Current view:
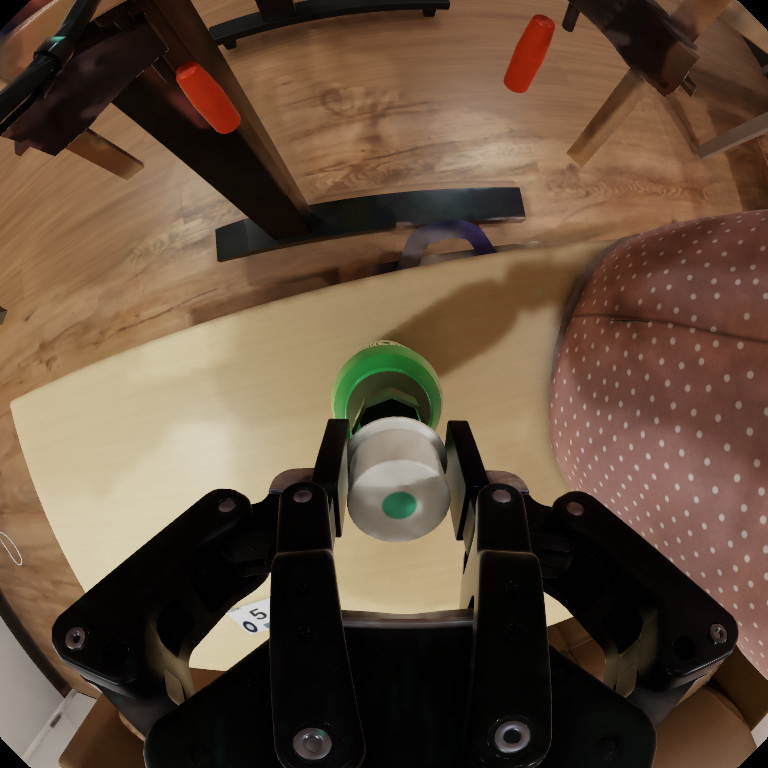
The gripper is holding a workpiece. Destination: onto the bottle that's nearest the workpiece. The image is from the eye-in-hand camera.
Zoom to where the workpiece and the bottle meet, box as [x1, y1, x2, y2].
[310, 320, 520, 530]
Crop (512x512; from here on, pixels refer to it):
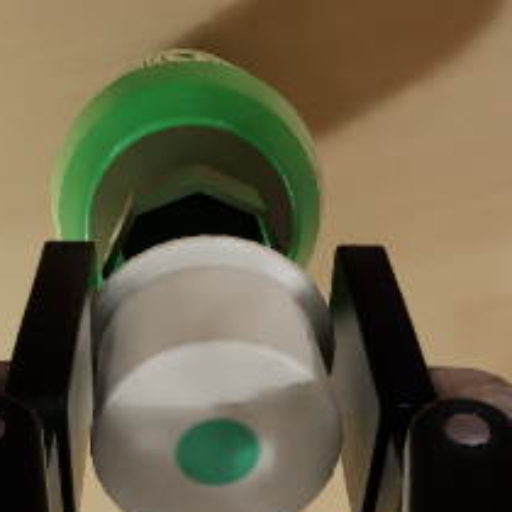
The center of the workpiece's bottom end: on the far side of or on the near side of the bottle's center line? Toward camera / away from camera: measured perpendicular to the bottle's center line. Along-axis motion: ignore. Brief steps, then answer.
Leading end at (206, 351), bottle at (195, 276)
Gap along the axis ≈ 14.6 mm
Pushed straight on, it lands at (202, 318)
Its miss has a component of 42.3 px to the far side
Scale that way ≈ 6.14 px/mm
Offset = 42.3 / 6.14 = 6.9 mm
Answer: far side
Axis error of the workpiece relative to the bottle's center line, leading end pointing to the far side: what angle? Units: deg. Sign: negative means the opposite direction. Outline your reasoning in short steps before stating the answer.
If it were straight, the workpiece would be seen about 21° from end-on
It's seen about 31° from end-on
Its tail end leans 31 - 21 = 10° to the far side, so its leading end points to the near side
Answer: -10
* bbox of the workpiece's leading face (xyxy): [78, 233, 333, 453]
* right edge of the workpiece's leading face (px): (334, 334)
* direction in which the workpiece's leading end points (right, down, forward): [-0.04, -0.31, 0.95]
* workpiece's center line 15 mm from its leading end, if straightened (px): (212, 394)
